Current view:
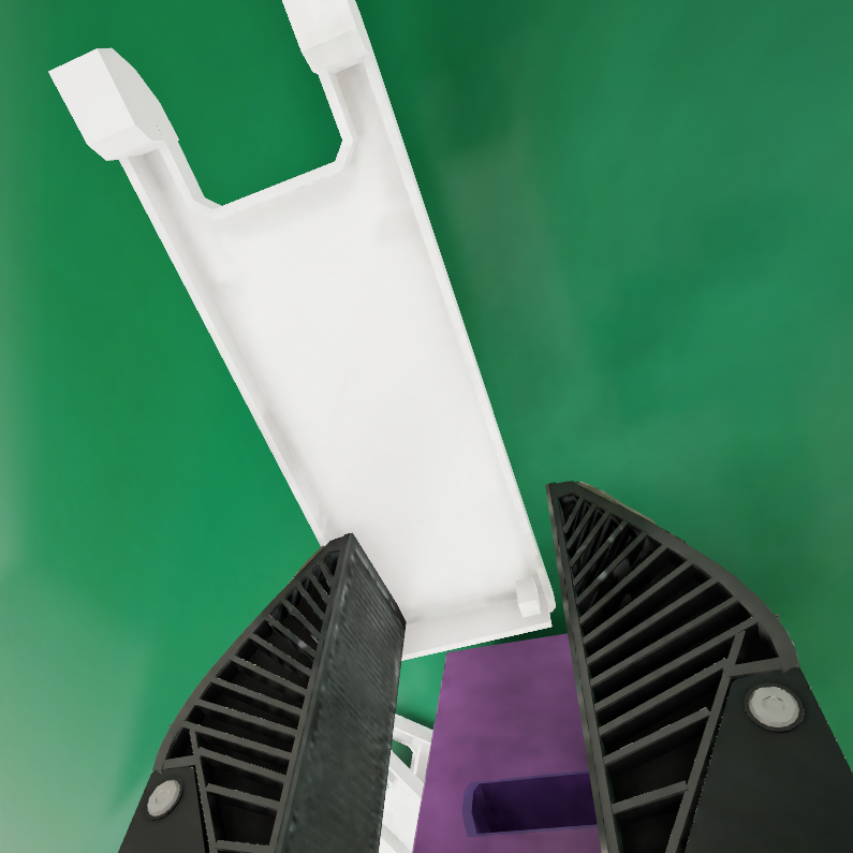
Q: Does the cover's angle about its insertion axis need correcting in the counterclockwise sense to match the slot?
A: No.
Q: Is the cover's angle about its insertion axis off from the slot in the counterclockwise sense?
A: Yes.
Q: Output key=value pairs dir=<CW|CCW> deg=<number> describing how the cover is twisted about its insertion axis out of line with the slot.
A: dir=CCW deg=5
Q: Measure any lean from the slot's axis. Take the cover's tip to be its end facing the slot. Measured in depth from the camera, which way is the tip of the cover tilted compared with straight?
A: Away from the camera
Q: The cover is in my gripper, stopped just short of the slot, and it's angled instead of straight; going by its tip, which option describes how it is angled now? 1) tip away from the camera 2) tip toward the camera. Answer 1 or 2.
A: 1
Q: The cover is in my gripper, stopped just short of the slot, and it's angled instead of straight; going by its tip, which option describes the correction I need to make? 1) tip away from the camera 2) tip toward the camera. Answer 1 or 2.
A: 2
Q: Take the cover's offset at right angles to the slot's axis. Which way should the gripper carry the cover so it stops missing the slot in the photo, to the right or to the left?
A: It should carry it to the right.
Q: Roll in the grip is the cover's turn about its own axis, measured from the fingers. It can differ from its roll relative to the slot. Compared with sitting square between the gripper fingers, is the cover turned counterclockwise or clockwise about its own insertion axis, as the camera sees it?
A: Counterclockwise
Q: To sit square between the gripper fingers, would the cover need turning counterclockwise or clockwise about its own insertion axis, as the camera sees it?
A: Clockwise
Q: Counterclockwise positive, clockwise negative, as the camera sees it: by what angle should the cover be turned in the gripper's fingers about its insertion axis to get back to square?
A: -3°
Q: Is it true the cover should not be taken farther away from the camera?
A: Yes
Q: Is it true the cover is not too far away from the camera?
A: No
